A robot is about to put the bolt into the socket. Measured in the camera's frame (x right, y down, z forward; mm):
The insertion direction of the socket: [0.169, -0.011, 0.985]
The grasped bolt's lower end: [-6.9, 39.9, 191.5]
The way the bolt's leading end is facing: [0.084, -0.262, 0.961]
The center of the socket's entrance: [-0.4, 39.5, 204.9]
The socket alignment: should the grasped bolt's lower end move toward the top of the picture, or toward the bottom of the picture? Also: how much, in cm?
Up, 0.02 cm

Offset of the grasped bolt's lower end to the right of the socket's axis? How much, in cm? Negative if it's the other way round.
-0.41

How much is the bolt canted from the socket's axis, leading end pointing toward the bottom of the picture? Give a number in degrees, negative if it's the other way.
-15

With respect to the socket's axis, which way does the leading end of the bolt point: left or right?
Left
